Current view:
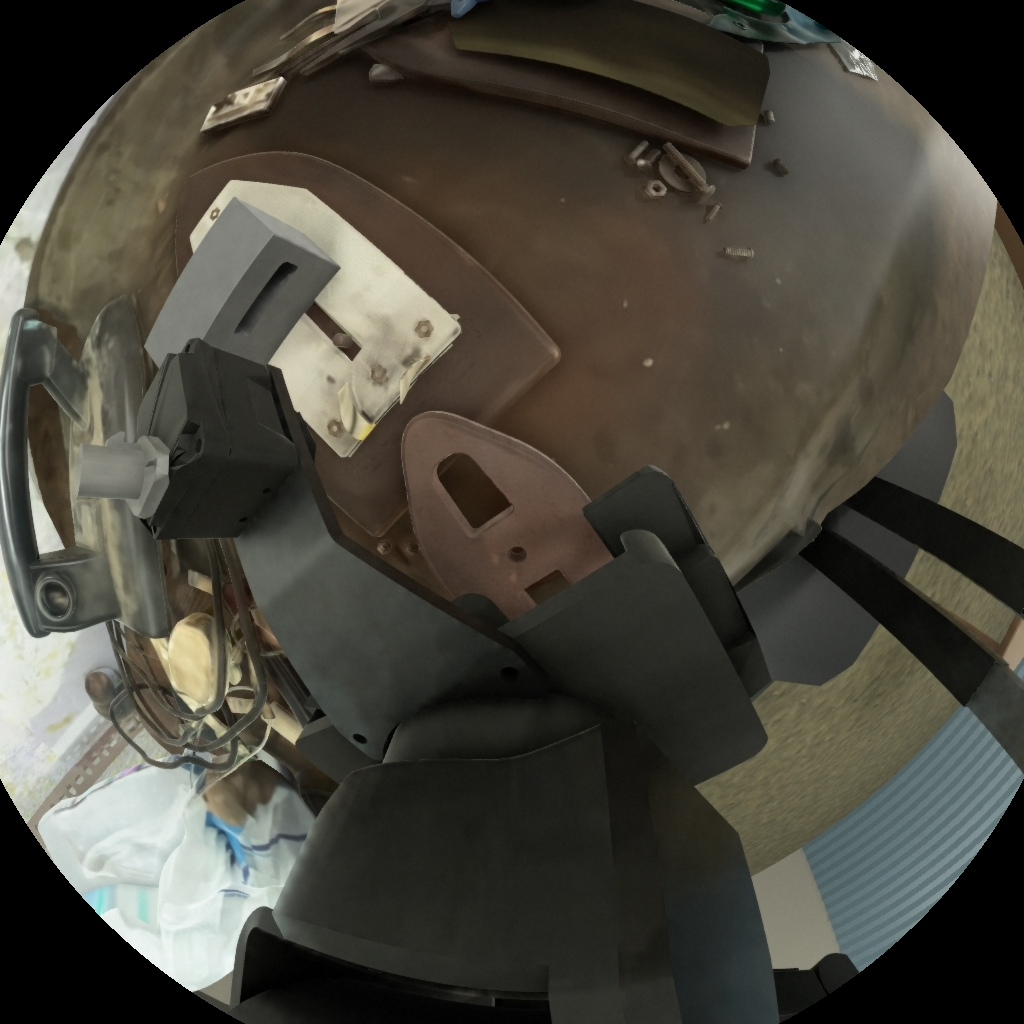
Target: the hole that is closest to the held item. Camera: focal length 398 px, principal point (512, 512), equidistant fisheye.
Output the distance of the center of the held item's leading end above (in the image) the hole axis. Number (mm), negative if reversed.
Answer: +9.5

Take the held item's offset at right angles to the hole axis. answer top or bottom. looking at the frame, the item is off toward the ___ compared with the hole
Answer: top

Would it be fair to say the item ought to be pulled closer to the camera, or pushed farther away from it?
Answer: pulled

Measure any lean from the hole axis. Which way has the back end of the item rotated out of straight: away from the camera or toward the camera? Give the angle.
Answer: Away from the camera, 4°

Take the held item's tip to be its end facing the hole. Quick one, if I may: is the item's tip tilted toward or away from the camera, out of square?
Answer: Toward

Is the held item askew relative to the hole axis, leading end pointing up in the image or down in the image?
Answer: Up

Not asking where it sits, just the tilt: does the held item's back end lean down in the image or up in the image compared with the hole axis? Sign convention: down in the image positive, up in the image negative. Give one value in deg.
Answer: +7

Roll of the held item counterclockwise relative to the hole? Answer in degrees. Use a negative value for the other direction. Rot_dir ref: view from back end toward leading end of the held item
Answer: -1
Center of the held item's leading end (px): (414, 417)
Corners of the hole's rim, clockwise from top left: (284, 260), (299, 266), (248, 336), (231, 335)
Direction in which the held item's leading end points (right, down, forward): [-0.58, -0.77, -0.26]
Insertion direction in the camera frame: [-0.69, -0.69, -0.20]
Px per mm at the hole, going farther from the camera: 1.4

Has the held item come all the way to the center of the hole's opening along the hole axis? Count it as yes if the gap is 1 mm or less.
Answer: No
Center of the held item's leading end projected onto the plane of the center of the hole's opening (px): (297, 299)
